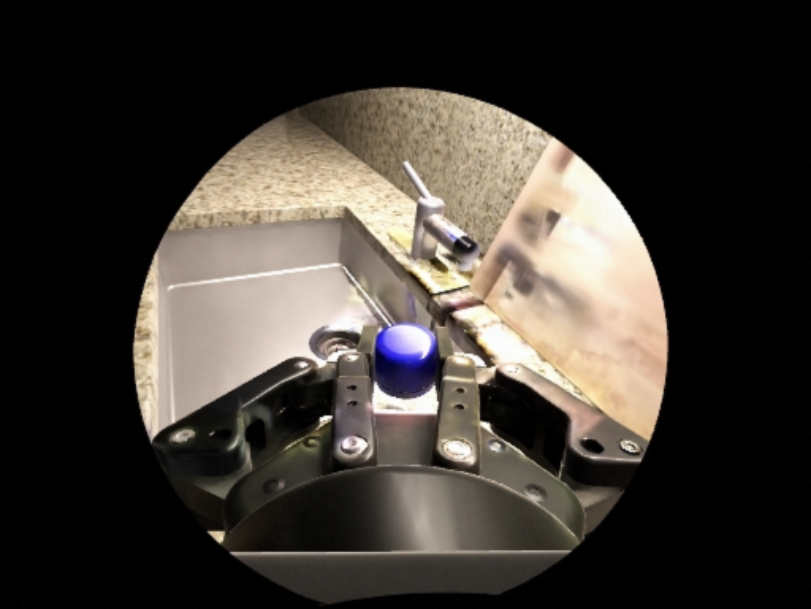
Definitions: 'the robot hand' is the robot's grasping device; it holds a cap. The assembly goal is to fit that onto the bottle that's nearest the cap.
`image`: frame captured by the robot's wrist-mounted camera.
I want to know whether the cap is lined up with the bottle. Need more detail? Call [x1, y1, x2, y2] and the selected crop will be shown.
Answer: [300, 280, 460, 440]
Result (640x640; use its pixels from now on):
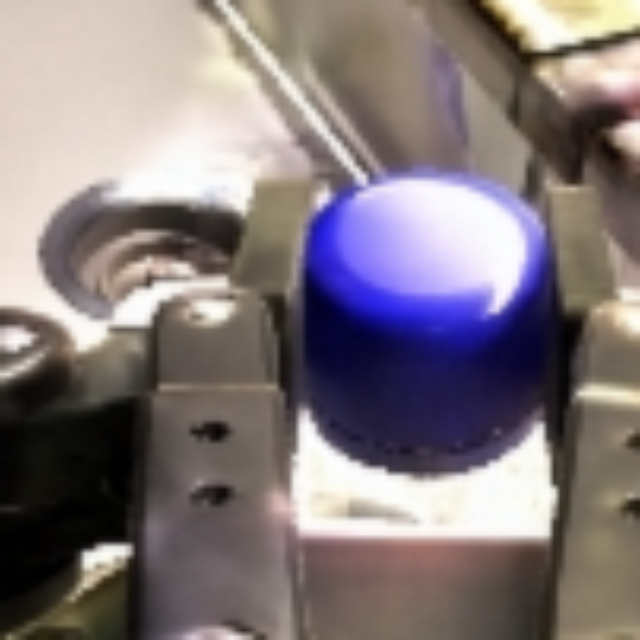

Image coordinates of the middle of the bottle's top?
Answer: (399, 422)

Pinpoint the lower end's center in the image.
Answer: (425, 384)

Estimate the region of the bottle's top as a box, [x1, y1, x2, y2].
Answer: [302, 352, 494, 499]

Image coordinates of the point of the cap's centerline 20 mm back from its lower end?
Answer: (424, 259)

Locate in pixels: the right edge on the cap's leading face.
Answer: (549, 394)

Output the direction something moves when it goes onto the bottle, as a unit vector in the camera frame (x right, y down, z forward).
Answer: [-0.12, 0.81, 0.57]

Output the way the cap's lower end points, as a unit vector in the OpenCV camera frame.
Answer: [0.01, 0.83, 0.56]

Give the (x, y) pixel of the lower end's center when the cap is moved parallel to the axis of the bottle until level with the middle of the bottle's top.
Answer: (414, 448)

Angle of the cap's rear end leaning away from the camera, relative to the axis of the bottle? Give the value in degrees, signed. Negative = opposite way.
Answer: 0

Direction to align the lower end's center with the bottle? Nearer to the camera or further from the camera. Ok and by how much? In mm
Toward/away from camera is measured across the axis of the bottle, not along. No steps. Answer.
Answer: Further, 4 mm

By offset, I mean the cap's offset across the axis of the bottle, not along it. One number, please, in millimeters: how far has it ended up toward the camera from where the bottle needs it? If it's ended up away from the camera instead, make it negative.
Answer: +4 mm

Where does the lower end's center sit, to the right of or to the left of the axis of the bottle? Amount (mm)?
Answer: Right, 3 mm

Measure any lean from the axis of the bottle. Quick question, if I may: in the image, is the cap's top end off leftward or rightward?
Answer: It is off 8° leftward.

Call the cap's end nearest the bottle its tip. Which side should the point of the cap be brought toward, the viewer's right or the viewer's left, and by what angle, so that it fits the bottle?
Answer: The viewer's left, 8°
